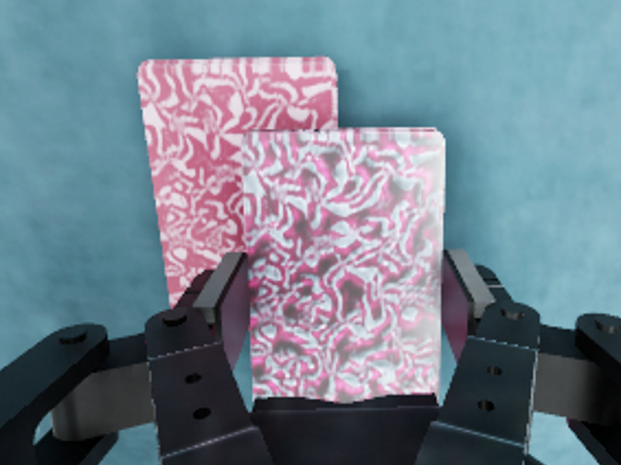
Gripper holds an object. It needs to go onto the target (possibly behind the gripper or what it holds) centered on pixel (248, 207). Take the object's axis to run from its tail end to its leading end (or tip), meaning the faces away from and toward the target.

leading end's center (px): (344, 275)
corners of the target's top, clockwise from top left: (133, 64), (336, 61), (344, 328), (172, 333)
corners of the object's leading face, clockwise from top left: (241, 129), (441, 127), (437, 405), (256, 411)
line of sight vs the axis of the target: 24°
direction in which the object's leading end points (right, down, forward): [-0.04, -0.17, 0.99]
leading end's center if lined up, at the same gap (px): (239, 224)

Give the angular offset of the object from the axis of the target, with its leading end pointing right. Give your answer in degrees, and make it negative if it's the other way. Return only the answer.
+2

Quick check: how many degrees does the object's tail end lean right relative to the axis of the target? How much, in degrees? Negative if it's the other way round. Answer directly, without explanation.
-2

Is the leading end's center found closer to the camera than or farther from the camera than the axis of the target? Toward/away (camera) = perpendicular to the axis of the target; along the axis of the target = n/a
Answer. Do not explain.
farther

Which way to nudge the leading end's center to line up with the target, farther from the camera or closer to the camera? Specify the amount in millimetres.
9.1 mm closer

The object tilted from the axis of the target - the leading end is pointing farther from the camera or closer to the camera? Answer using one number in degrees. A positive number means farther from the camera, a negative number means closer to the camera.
+7

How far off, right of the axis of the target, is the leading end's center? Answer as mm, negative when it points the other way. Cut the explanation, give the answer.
+33.9

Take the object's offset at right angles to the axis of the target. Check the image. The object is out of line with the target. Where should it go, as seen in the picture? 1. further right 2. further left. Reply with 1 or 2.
2
